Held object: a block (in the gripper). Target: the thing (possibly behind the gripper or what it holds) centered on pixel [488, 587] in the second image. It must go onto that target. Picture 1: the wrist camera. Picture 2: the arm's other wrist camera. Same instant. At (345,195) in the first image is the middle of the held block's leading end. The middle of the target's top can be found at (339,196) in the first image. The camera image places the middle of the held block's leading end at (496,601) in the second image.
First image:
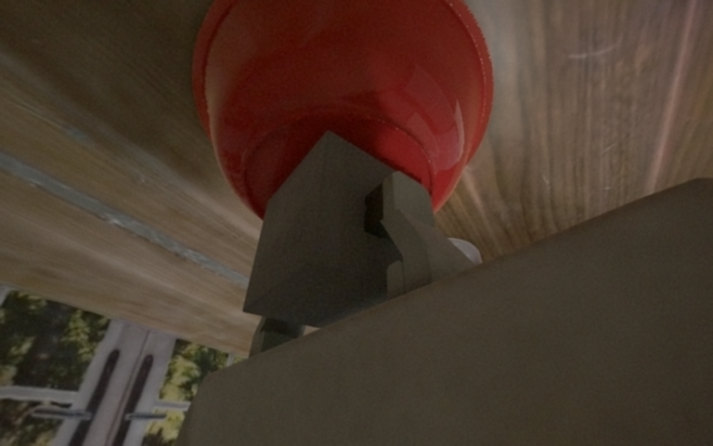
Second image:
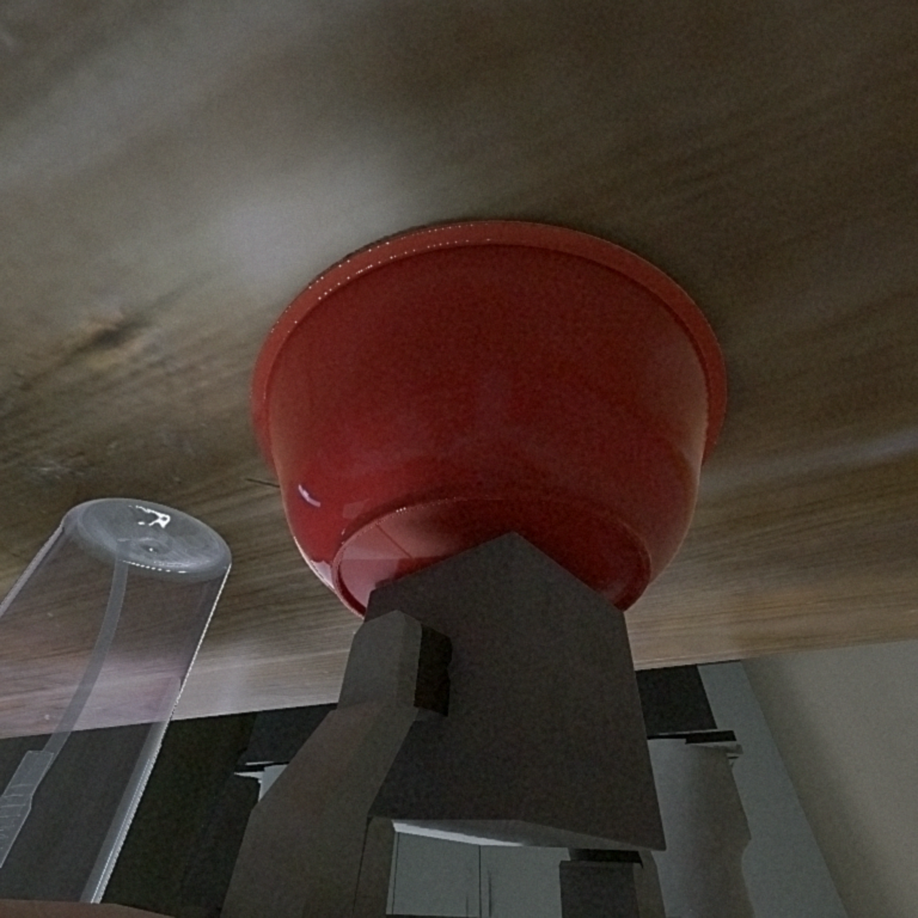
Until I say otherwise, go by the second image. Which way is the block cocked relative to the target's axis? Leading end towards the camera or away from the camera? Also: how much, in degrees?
0°
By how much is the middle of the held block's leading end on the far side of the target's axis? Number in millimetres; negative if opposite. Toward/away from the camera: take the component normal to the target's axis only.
3.8
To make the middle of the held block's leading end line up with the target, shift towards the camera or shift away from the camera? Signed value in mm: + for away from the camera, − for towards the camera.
-3.8
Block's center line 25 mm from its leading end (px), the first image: (343,241)
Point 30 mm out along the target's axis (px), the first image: (335,249)
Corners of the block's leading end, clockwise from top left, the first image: (327,128), (427,189), (355,238), (267,201)
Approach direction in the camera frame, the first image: [0.02, -0.79, 0.62]
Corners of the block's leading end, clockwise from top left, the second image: (369,589), (513,529), (625,612), (485,648)
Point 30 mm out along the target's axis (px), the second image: (492,699)
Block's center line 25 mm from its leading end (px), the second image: (495,692)
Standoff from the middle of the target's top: 2.5 mm
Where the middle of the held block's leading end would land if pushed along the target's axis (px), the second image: (496,593)
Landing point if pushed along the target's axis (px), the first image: (345,191)
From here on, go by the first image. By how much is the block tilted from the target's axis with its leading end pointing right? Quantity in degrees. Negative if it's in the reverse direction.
-1
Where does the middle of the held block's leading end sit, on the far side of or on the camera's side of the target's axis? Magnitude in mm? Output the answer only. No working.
3.3 mm to the camera's side
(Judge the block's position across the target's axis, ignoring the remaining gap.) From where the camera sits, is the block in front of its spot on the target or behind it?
in front
